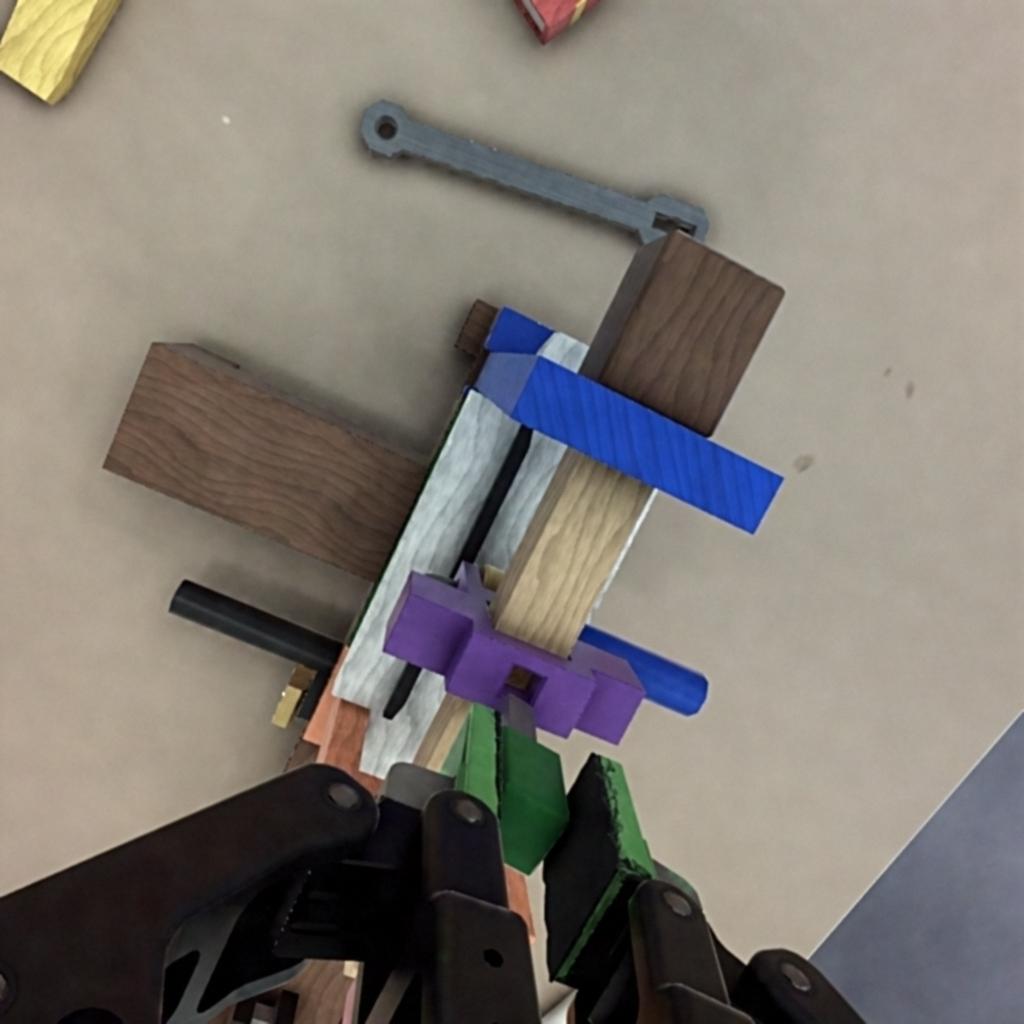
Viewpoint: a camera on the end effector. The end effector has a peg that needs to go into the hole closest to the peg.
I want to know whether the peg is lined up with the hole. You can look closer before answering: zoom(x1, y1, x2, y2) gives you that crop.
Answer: zoom(440, 640, 600, 800)
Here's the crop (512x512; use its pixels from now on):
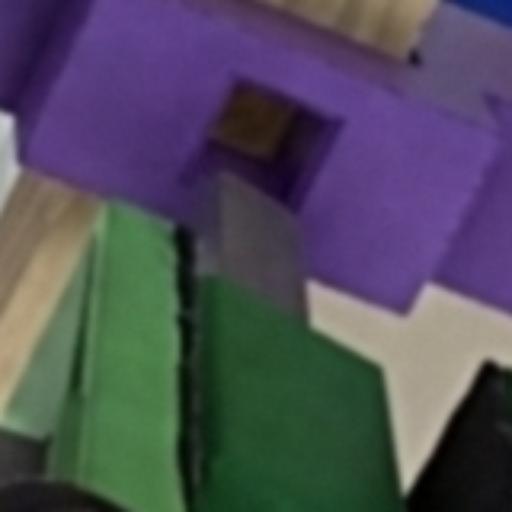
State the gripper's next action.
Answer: Swing the peg's rear end 5° to the right, pivoting on its leading end. Turn it 7° anticlockwise, as seen from its rear end. Move the peg 3.5 mm to the right and 2.7 mm toward the viewer. Then slide it straight in.
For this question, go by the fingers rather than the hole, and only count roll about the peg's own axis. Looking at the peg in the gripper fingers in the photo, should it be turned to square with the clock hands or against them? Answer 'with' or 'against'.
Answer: against
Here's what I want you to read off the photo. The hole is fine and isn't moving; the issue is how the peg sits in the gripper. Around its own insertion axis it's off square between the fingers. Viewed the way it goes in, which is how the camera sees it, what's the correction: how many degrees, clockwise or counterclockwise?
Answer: 7 degrees counterclockwise
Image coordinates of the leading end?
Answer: (232, 208)
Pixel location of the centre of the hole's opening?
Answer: (261, 150)
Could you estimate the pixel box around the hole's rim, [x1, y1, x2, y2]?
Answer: [185, 79, 337, 219]
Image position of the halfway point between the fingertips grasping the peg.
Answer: (279, 422)
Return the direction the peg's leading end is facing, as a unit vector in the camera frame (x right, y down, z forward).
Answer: [-0.02, -0.22, 0.97]
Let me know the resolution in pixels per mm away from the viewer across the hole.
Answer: 11.3
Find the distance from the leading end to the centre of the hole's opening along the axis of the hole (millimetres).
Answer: 3.4 mm
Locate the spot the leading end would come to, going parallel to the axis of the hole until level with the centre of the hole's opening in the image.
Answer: (227, 190)
